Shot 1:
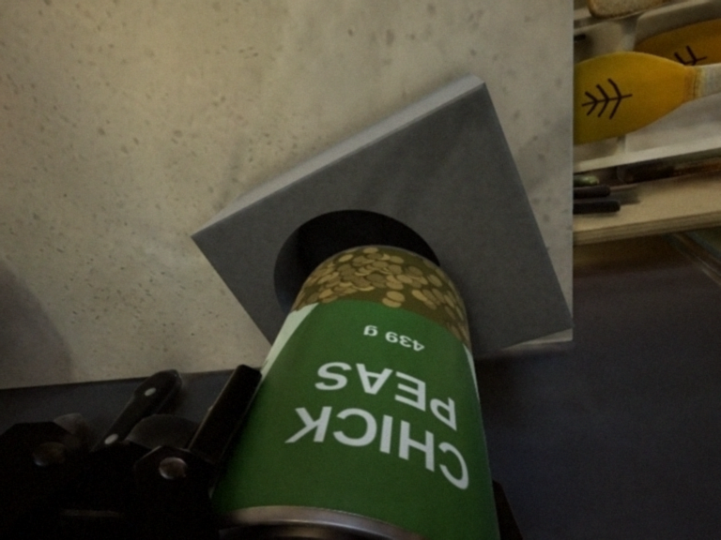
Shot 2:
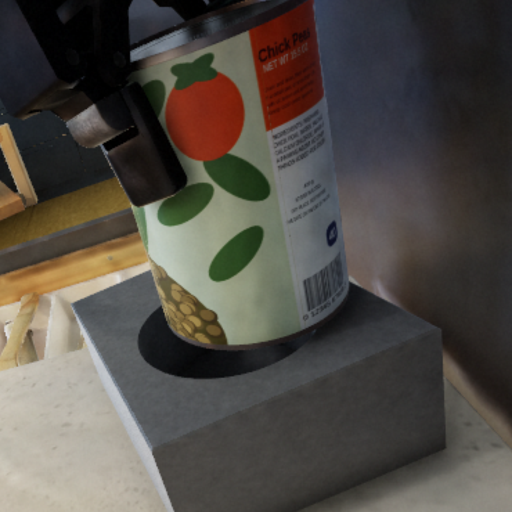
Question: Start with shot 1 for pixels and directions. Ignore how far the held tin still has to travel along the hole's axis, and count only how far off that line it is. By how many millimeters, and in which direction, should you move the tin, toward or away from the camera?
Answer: 10.5 mm toward the camera

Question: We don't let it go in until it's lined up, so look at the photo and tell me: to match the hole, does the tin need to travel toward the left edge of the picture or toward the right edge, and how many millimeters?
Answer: Toward the left edge, 12.5 mm
